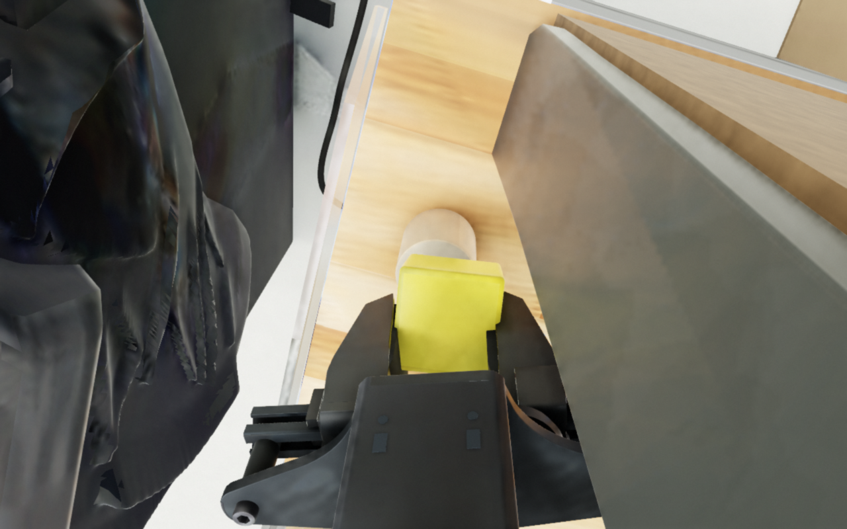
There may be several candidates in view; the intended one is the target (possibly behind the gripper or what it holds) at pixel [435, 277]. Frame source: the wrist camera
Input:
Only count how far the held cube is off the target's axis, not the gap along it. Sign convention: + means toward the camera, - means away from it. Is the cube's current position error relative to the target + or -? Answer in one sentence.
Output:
The error is +.

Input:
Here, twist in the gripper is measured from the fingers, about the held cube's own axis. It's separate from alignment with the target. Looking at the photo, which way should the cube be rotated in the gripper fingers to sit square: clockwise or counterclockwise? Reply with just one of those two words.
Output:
counterclockwise

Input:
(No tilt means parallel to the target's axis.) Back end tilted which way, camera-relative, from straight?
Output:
Toward the camera.

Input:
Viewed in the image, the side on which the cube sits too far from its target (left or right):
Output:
Right

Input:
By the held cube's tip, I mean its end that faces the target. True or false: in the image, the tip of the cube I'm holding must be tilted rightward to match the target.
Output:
False
